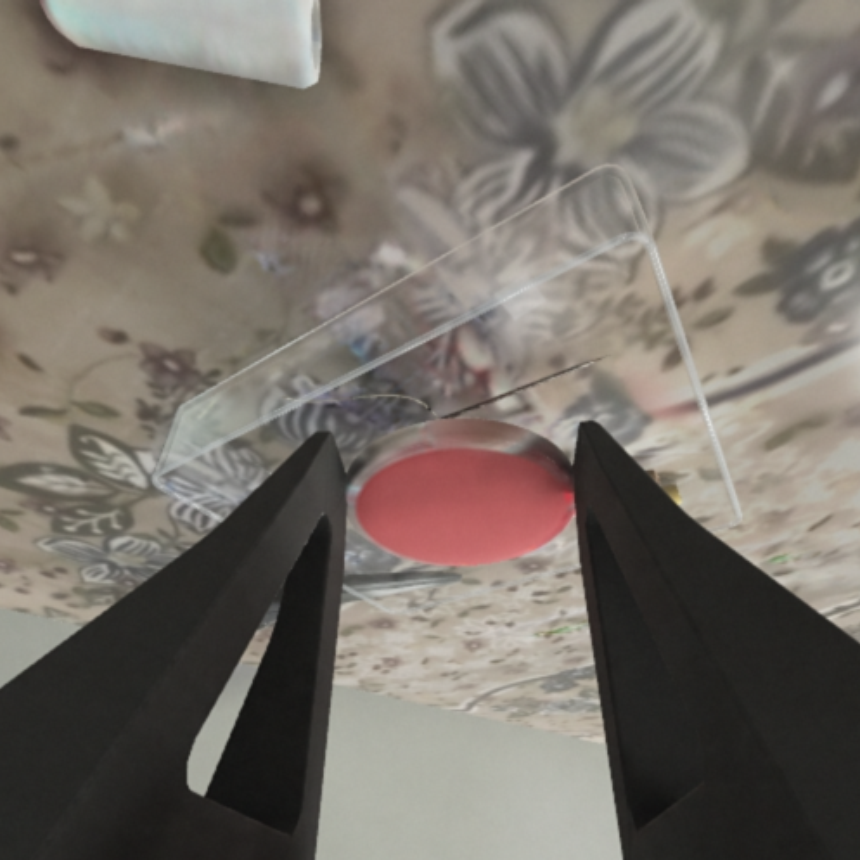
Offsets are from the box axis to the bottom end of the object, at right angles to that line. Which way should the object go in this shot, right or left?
It should go right.
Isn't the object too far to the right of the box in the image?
No
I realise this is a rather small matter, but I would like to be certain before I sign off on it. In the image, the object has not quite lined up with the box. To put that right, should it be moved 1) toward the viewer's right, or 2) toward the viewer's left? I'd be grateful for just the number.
1
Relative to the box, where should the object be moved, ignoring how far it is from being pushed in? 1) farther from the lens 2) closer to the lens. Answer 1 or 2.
1
